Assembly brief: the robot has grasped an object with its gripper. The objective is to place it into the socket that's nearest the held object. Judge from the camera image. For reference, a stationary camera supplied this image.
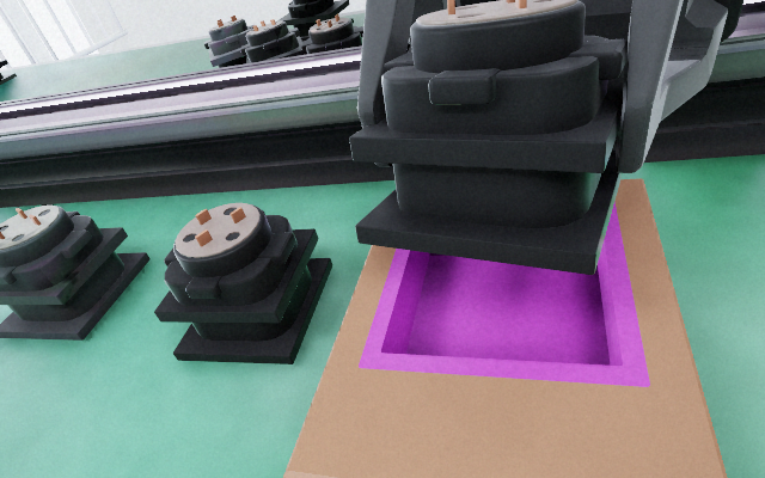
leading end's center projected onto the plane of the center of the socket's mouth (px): (505, 267)
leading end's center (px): (500, 202)
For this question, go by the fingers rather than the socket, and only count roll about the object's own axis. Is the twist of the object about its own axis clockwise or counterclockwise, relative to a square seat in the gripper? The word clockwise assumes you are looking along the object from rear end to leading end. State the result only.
clockwise
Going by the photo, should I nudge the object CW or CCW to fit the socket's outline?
Nudge it 13° CCW.
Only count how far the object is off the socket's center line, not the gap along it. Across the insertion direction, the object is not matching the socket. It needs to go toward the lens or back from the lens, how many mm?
Toward the lens, 1.5 mm.
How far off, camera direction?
1.5 mm too far from the camera.
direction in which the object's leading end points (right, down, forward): [0.14, 0.87, 0.47]
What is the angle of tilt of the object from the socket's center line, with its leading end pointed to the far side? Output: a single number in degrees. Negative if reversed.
-10
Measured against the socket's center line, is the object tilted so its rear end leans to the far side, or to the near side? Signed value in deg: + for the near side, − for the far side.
-10
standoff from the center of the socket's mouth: 17.4 mm
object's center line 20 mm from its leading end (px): (496, 102)
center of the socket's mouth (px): (499, 272)
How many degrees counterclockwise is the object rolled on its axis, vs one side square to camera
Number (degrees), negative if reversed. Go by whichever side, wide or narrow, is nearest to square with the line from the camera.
-17
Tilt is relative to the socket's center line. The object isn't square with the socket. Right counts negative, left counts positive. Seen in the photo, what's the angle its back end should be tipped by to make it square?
3°
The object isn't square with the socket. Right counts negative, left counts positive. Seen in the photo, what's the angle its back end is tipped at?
-3°
